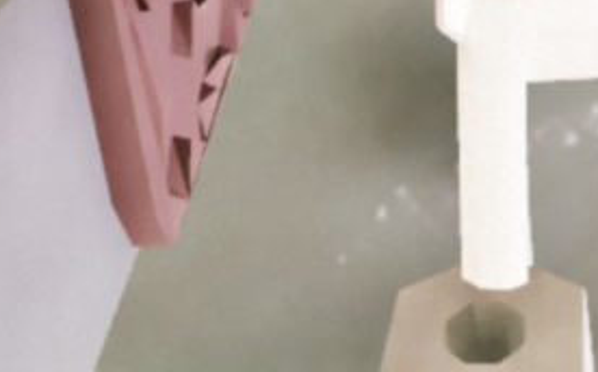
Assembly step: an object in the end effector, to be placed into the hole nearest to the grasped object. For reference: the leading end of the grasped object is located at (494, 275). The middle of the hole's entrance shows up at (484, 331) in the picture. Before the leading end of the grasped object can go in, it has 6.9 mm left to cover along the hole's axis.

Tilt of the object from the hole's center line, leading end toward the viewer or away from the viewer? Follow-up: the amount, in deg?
toward, 15°
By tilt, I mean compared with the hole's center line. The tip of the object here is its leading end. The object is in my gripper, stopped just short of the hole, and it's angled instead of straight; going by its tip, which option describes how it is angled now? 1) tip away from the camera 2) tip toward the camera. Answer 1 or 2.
2
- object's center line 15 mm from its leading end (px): (495, 125)
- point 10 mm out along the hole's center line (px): (473, 251)
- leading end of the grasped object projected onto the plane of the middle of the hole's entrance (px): (502, 329)
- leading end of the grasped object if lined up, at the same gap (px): (476, 277)
